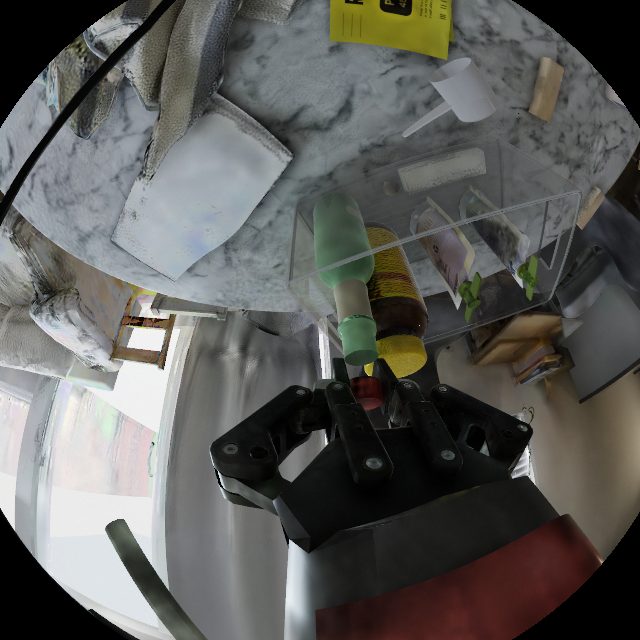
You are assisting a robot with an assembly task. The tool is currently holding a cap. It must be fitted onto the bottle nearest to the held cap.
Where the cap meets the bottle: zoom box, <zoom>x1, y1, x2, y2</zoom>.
<zoom>320, 320, 420, 420</zoom>
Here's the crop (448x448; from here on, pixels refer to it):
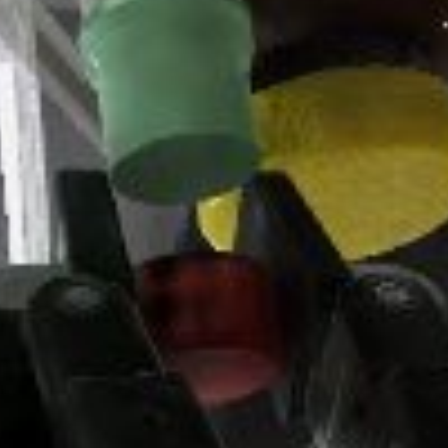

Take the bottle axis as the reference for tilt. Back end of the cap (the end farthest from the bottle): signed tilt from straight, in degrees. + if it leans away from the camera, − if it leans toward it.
-4.2°

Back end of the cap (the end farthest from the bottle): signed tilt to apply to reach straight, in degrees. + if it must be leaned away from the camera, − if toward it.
4.2°

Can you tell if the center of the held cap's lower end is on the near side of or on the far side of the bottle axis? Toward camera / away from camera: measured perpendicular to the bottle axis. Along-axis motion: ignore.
Far side

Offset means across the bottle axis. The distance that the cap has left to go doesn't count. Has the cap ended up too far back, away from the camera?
Yes

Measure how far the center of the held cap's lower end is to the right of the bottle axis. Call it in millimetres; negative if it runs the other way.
-2.4

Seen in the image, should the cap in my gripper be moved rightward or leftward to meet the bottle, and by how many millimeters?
Rightward, 2.4 mm

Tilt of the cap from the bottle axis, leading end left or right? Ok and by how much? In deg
0.7° right

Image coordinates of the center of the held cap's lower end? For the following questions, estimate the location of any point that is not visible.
(185, 290)

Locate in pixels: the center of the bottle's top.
(186, 171)

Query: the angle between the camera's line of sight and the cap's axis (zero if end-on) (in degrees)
64.5

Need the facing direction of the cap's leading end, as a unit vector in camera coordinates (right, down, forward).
[-0.02, -0.76, 0.65]

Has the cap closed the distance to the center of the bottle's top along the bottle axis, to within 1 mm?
No

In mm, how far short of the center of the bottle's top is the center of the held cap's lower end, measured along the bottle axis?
16.5 mm

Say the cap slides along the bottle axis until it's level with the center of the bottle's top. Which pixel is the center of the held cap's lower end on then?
(170, 184)

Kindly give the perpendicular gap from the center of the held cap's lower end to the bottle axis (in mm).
3.9
